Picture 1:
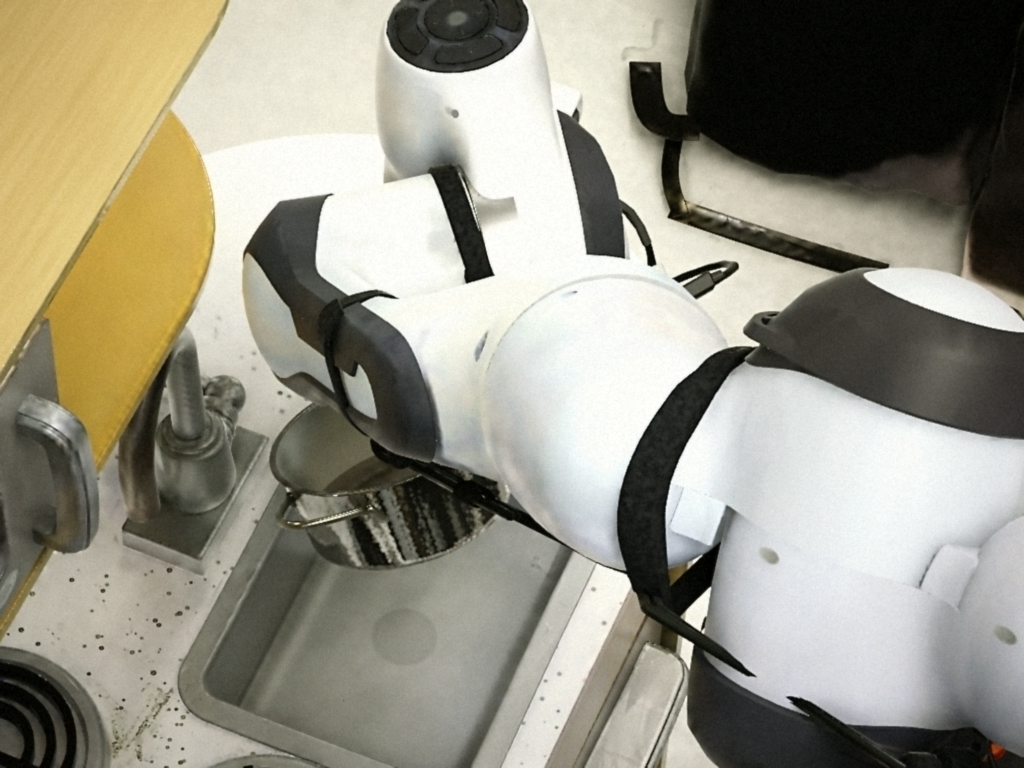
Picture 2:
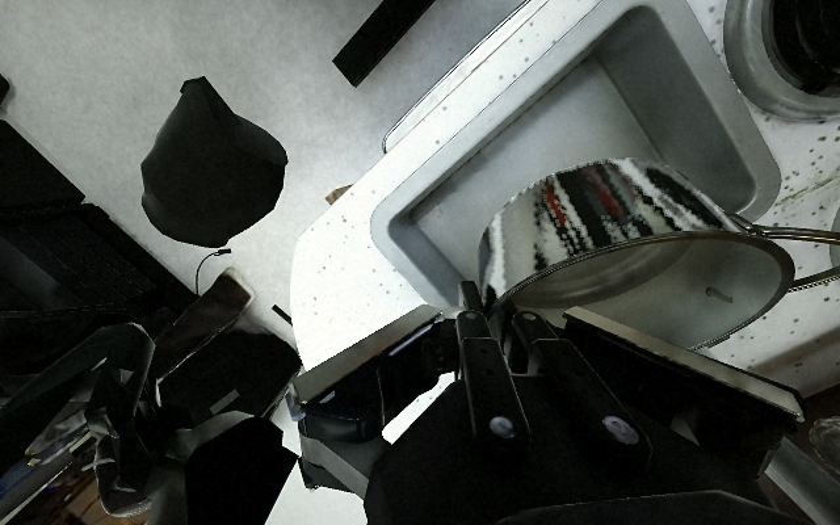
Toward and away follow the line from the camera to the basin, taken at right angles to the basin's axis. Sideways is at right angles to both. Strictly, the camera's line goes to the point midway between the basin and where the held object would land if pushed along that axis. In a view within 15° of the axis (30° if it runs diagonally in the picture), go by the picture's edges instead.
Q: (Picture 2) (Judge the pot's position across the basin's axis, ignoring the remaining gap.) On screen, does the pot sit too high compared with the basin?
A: No
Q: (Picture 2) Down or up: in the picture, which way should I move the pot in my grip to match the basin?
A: up
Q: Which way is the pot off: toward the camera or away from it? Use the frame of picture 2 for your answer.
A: Toward the camera, 3.7 mm.
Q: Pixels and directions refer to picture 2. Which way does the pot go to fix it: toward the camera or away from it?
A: Away from the camera, 3.7 mm.
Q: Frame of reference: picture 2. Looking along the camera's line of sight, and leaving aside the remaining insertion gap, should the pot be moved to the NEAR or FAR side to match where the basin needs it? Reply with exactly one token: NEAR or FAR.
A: FAR
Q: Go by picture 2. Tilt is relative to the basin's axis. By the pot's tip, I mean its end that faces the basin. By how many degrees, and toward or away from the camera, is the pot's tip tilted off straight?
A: 21.7 degrees, toward the camera.
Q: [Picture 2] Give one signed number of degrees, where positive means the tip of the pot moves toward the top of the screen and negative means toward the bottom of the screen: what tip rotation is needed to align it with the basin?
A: -24.4
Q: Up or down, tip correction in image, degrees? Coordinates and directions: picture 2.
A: Down 24.4°
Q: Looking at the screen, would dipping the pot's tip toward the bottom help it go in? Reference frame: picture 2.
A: Yes
